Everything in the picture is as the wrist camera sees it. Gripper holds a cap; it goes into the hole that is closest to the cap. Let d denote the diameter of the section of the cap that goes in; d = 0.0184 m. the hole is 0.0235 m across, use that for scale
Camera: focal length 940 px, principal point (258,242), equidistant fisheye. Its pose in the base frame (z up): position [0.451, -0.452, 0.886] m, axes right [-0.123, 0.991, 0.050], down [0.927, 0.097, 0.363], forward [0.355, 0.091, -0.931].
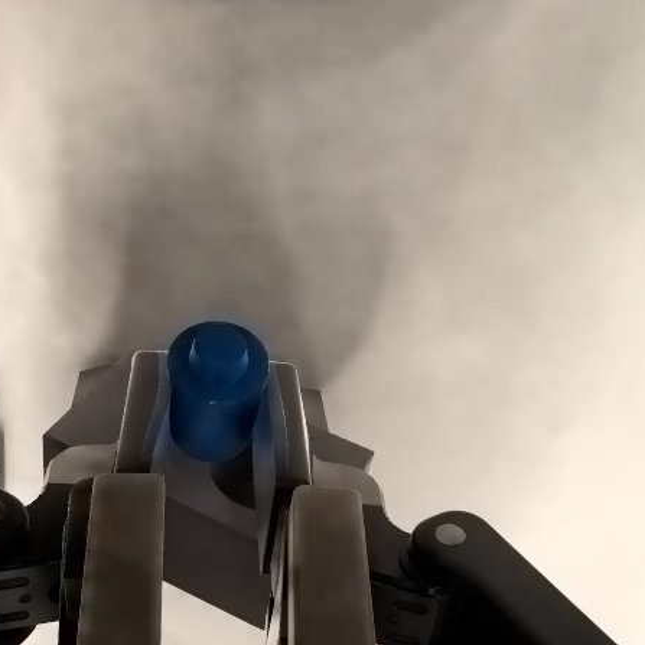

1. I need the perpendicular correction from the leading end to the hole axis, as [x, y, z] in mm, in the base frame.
[0.6, 12.3, 2.6]

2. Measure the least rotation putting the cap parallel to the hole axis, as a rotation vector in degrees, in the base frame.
[0, -13, -2]

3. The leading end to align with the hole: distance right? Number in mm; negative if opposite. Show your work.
Leading end at (210,428), hole at (265,468)
Gap along the axis ≈ 7.9 mm
Pushed straight in, it lands at (206,454)
Its miss has a component of 60.1 px left
Scale that way ≈ 4.8 px/mm
Offset = 60.1 / 4.8 = 12.5 mm
Final answer: +12.5

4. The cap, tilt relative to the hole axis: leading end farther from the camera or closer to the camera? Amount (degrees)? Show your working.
Leading end at (210,428)
20 mm back along its center line: (216,372)
If it were straight, that would be at (220,354)
The difference has a component of 16.2 px closer to the camera
At about 3.46 px/mm, that's 16.2 / 3.46 = 4.7 mm
Its back end leans asin(4.7 / 20) = 14° that way, so its leading end points farther from the camera
Final answer: farther, 14 degrees

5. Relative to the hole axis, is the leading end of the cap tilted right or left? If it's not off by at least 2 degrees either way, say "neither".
neither

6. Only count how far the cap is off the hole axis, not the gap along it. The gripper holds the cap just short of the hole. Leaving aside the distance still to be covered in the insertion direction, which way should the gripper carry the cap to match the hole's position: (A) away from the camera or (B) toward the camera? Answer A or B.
B

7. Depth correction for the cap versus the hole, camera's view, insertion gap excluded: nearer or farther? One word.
nearer

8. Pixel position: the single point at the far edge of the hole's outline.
(270,429)

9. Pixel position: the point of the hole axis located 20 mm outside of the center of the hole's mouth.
(279,399)

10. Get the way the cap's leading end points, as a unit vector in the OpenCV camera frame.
[-0.10, 0.68, 0.73]

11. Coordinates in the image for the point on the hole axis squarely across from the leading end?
(270,442)
